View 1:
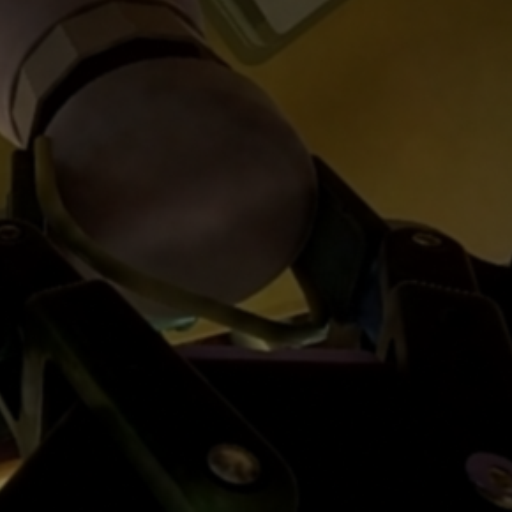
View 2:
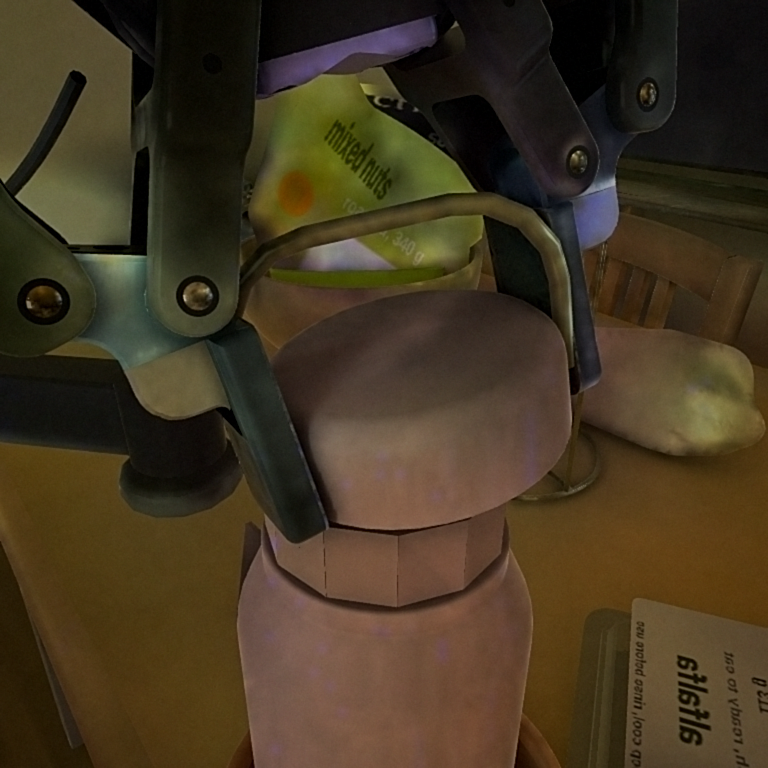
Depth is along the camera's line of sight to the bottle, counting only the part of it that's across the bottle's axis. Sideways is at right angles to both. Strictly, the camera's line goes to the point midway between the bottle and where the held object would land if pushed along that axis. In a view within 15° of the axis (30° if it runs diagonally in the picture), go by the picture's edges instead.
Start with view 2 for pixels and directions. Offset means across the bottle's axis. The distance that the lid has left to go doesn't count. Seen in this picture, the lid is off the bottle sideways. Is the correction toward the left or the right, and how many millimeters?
Toward the left, 7 mm
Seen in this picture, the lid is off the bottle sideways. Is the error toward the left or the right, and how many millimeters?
Toward the right, 7 mm
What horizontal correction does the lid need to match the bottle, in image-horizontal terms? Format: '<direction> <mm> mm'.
left 7 mm
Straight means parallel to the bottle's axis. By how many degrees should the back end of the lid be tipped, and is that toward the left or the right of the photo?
11.4°, toward the right.
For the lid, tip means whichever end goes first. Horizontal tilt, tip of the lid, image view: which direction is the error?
Right
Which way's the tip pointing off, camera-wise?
Away from the camera.
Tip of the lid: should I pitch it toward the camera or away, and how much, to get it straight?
Toward, 2.7°
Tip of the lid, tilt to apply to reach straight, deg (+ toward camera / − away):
2.7°
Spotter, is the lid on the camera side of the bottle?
Yes
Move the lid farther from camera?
Yes
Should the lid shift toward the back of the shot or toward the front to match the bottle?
Toward the back
